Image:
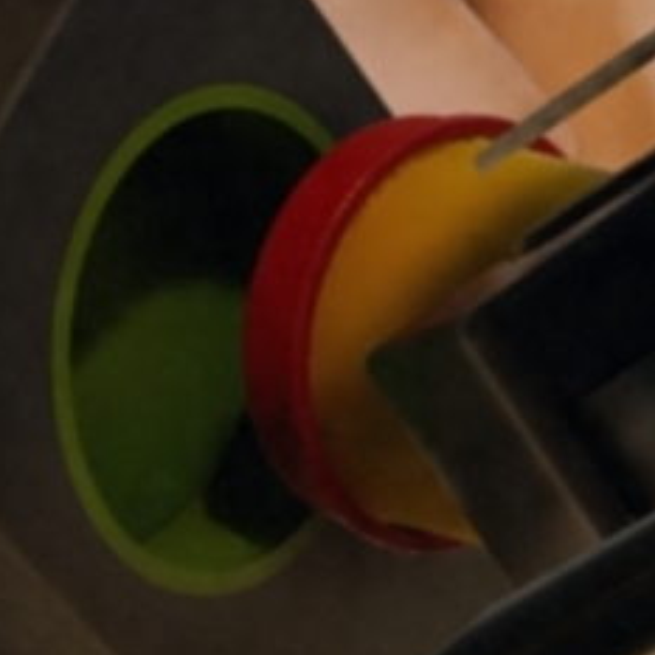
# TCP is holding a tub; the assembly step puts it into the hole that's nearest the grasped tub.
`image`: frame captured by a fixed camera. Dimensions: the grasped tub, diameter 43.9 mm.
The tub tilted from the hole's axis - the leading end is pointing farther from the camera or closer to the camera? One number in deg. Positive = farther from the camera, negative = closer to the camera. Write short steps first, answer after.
Leading end at (396, 320)
10 mm back along its center line: (464, 338)
If it were straight, that would be at (475, 328)
The difference has a component of 8.6 px closer to the camera
At about 5.98 px/mm, that's 8.6 / 5.98 = 1.4 mm
Its tail end leans asin(1.4 / 10) = 8° that way, so its leading end points farther from the camera
Answer: 8
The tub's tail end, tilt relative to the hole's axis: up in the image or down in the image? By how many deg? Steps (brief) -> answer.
Leading end at (396, 320)
10 mm back along its center line: (464, 338)
If it were straight, that would be at (475, 328)
The difference has a component of 11.1 px down in the image
At about 10.11 px/mm, that's 11.1 / 10.11 = 1.1 mm
Its tail end leans asin(1.1 / 10) = 6° that way, so its leading end points up in the image
Answer: 6° down
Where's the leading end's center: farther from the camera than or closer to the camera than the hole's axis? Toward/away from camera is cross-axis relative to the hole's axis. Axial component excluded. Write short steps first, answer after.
Leading end at (396, 320), hole at (227, 342)
Gap along the axis ≈ 4.9 mm
Pushed straight in, it lands at (357, 317)
Its miss has a component of 126.8 px farther from the camera
Scale that way ≈ 6.35 px/mm
Offset = 126.8 / 6.35 = 20.0 mm
Answer: farther
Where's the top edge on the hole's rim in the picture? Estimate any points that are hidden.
(249, 108)
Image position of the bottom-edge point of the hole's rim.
(207, 573)
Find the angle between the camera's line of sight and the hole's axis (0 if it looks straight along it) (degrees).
50
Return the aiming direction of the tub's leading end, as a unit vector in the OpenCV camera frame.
[-0.69, -0.23, 0.68]
